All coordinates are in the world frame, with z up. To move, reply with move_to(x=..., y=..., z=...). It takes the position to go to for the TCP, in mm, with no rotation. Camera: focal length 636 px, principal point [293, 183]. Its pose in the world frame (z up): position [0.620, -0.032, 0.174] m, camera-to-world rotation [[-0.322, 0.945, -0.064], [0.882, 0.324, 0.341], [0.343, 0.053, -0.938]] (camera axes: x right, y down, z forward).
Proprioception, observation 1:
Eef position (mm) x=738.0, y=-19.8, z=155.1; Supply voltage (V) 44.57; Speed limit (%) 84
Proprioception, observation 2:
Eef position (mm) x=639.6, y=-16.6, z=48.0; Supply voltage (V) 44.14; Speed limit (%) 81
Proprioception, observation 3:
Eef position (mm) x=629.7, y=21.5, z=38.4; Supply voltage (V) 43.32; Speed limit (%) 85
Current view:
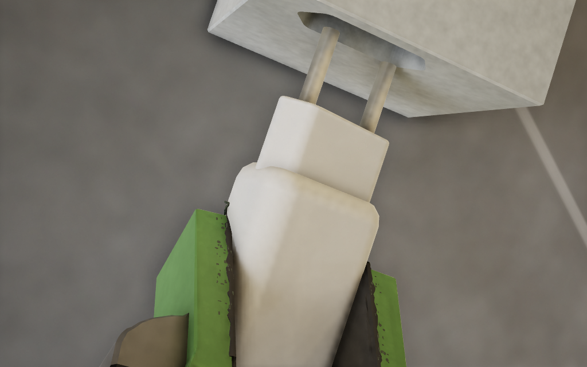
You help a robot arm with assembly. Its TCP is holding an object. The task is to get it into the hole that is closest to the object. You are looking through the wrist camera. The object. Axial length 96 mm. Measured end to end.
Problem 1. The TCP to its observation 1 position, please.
move_to(x=738.0, y=-19.8, z=155.1)

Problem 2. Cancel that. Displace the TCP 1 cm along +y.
move_to(x=629.7, y=31.5, z=38.4)

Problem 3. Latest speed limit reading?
85%

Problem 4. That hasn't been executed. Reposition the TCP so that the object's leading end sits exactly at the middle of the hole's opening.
move_to(x=629.3, y=20.3, z=41.7)
